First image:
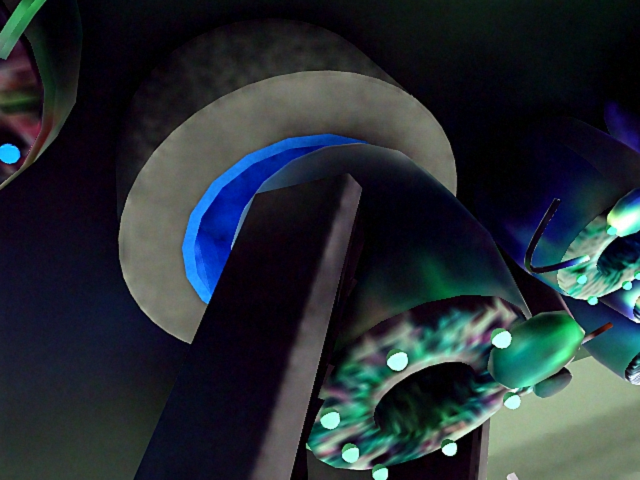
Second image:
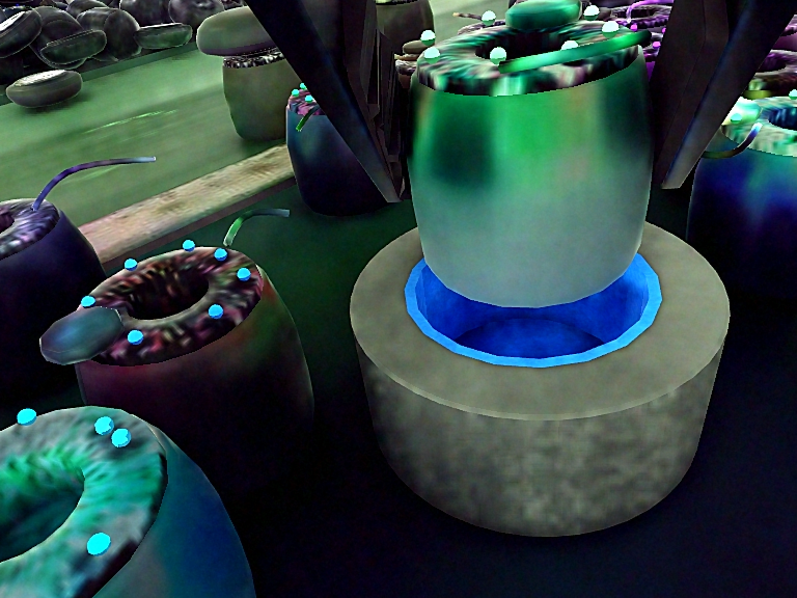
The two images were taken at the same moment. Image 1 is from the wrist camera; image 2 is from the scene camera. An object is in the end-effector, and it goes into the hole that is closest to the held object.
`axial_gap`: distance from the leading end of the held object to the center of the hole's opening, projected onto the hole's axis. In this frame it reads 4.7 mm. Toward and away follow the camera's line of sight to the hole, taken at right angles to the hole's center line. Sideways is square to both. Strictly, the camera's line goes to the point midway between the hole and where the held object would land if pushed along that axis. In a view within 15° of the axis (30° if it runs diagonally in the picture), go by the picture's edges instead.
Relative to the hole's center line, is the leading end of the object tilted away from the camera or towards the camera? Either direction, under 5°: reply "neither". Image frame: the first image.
neither

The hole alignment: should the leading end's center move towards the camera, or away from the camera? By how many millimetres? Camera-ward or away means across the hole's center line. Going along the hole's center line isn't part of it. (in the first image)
Away, 2.2 mm

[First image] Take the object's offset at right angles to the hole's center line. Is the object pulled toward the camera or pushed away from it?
pulled
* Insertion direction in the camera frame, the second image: [0.12, 0.81, 0.58]
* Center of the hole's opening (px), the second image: (527, 283)

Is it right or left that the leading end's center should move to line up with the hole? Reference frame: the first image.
Left
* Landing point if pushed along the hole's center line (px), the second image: (526, 265)
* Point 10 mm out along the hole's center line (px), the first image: (317, 268)
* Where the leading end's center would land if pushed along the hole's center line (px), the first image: (328, 222)
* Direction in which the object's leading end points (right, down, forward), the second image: [0.14, 0.80, 0.58]
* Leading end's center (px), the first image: (334, 233)
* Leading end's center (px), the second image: (527, 248)
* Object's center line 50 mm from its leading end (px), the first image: (435, 417)
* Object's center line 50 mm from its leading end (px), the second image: (522, 27)
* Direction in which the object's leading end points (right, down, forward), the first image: [-0.30, -0.60, 0.74]
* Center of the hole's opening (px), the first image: (304, 242)
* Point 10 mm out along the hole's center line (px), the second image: (527, 246)

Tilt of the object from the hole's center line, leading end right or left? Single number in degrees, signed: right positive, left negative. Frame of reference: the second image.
1.3
